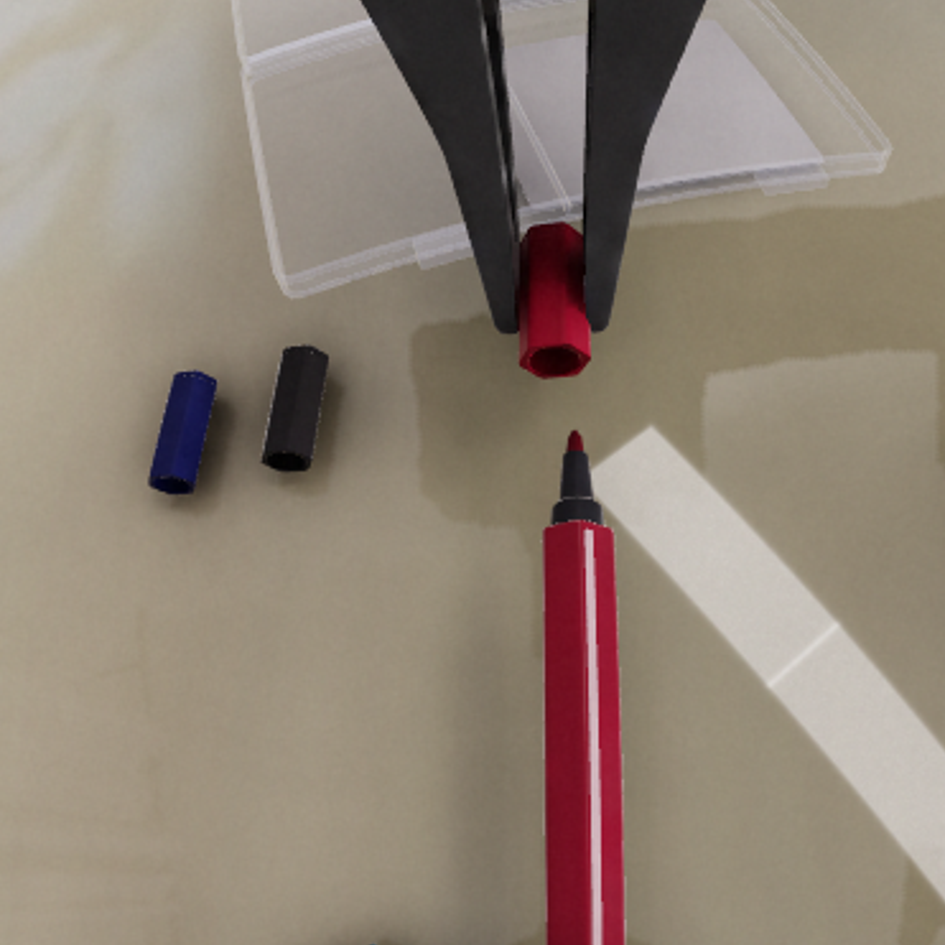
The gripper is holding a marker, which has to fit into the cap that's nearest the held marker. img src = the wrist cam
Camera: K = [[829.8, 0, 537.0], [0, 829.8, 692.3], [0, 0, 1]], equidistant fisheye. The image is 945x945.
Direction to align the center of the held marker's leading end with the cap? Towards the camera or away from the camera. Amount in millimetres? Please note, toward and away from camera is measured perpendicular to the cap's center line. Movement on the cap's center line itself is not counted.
2 mm away

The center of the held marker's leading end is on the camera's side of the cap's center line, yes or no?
Yes

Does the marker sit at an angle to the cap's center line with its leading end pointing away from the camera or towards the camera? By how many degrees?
3° away

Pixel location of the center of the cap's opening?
(554, 361)

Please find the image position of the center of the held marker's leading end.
(574, 429)

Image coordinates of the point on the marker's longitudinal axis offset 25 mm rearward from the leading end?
(579, 584)

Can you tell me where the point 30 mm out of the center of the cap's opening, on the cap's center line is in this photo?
(557, 535)

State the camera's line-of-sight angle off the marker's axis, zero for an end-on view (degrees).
58

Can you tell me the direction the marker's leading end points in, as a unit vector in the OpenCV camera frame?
[-0.01, -0.97, 0.23]

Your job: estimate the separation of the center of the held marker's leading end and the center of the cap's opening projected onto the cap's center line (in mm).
14

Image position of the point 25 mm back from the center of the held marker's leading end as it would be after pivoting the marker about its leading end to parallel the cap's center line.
(578, 588)

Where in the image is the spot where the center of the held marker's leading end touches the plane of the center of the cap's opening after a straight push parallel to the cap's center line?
(572, 354)

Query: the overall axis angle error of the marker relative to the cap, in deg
3
